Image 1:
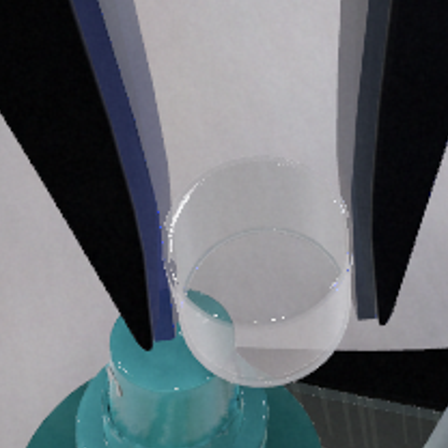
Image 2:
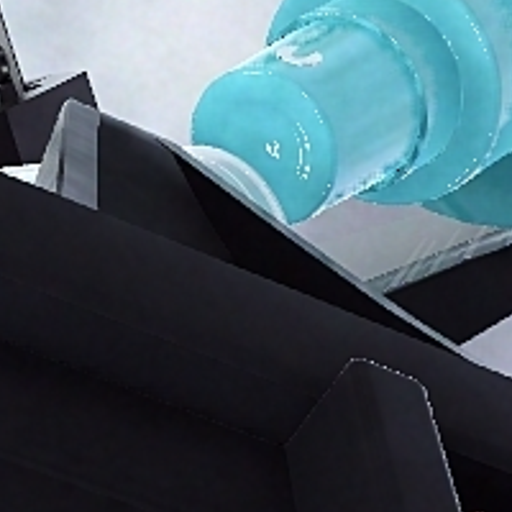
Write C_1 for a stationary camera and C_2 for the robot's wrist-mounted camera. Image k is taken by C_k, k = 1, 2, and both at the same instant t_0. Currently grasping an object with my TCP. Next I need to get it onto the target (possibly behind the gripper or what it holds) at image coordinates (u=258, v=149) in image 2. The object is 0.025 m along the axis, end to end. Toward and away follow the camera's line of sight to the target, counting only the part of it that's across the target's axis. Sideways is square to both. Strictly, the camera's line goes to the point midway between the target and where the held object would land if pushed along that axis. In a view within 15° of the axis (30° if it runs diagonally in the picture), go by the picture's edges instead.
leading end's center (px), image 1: (266,305)
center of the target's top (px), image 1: (173,336)
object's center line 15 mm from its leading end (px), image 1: (262,267)
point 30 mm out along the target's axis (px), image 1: (174,189)
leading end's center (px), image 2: (201,261)
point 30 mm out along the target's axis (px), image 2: (53,271)
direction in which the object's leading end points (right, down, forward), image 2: [0.70, -0.02, 0.71]
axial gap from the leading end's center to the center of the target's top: 0.003 m
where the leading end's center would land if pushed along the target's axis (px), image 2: (219,249)
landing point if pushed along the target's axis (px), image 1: (264,318)
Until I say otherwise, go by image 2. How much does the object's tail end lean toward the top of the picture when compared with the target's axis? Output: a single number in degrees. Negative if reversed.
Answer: +15
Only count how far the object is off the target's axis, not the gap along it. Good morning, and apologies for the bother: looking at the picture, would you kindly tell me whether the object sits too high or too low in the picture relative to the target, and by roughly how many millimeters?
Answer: Too low, by 6 mm
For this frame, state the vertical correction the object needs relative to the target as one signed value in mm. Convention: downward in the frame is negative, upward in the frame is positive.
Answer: +6 mm
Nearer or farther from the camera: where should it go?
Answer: nearer
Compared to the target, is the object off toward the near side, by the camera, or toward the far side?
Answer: Toward the far side, 10 mm.
